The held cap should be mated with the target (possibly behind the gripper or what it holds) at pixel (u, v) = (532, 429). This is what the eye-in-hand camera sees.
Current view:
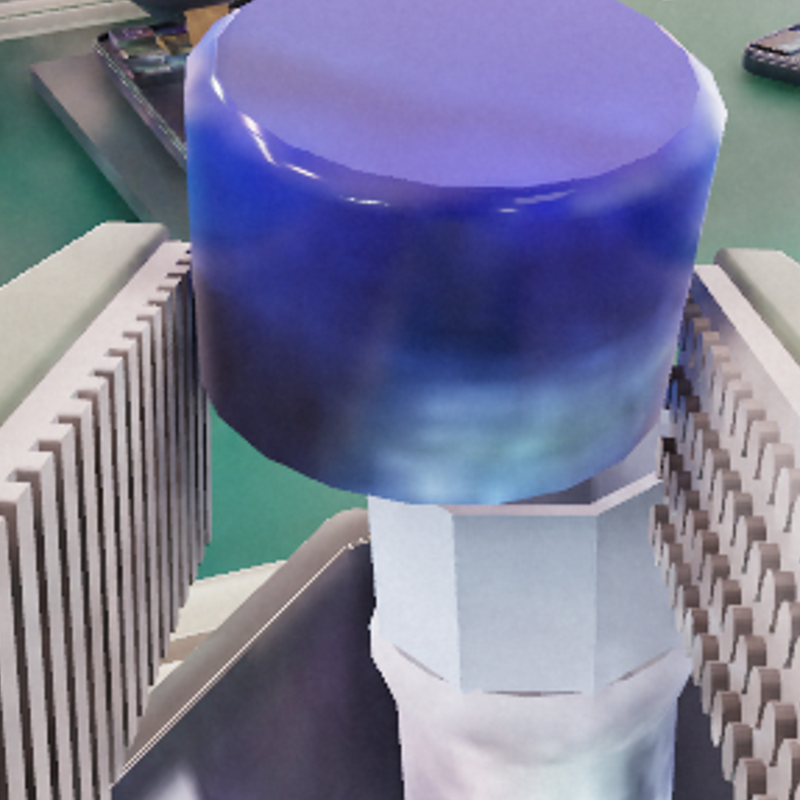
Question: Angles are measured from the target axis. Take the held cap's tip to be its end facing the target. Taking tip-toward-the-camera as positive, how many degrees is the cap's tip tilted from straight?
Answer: -8.4 degrees
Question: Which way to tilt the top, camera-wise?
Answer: Away from the camera.
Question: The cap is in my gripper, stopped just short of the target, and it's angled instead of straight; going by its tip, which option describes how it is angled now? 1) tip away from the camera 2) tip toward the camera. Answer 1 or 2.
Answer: 1
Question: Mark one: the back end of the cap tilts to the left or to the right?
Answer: right
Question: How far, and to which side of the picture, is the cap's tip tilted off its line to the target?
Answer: 7.0° to the left
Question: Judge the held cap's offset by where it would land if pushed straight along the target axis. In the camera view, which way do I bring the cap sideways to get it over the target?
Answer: To the right
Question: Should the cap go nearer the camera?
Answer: No
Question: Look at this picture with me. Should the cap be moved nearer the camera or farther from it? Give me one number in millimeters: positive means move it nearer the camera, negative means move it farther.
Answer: -13 mm
